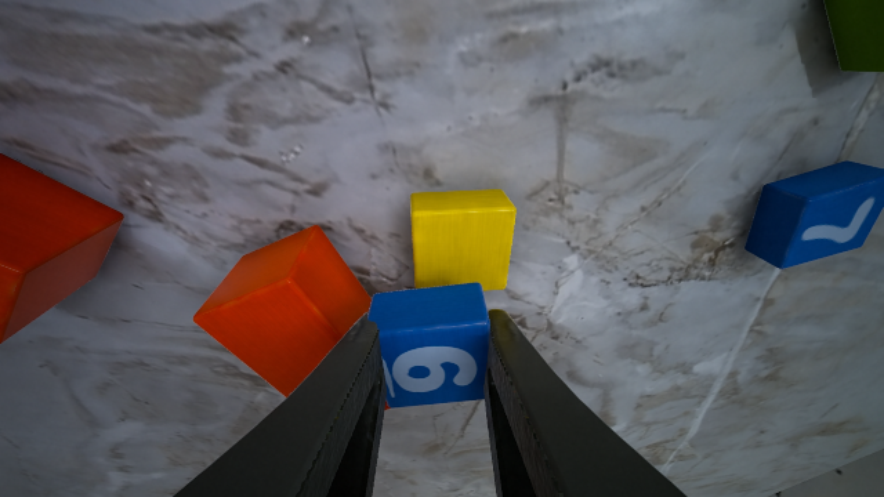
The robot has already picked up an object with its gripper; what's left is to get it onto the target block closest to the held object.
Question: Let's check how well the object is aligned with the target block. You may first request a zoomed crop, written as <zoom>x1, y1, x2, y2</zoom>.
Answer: <zoom>310, 180, 600, 470</zoom>
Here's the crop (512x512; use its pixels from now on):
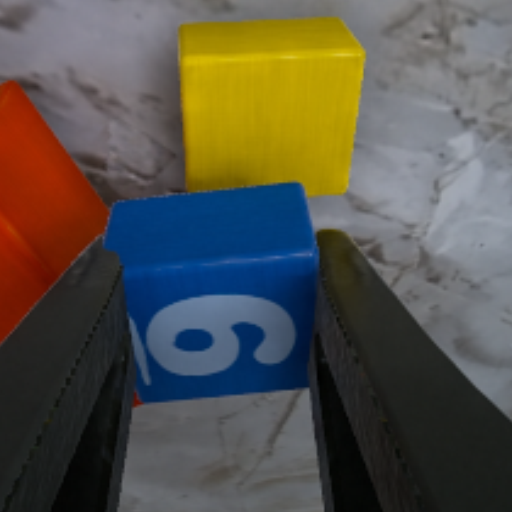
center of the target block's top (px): (272, 134)
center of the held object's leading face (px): (219, 256)
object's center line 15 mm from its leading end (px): (219, 339)
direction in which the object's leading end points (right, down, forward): [-0.03, -0.52, 0.85]
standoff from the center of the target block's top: 12 mm
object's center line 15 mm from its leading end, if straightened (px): (228, 338)
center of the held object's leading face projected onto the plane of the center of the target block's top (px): (213, 206)

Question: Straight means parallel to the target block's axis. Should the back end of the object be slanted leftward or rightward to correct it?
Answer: It should be slanted rightward.

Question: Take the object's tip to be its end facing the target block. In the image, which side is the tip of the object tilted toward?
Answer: Right

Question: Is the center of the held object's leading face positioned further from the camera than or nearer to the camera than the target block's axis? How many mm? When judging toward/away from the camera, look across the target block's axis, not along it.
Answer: further, 13 mm

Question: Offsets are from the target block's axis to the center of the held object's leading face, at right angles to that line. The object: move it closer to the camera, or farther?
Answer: Closer

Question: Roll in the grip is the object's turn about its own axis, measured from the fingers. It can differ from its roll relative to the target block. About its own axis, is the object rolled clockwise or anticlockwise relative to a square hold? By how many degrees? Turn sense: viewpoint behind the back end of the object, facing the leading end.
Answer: anticlockwise, 7 degrees

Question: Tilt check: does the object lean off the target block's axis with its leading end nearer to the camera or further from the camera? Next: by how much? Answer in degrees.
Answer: further, 1 degree

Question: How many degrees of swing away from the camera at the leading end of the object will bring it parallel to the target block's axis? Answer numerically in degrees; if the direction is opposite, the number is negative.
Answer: -1

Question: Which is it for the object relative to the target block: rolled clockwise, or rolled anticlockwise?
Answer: anticlockwise
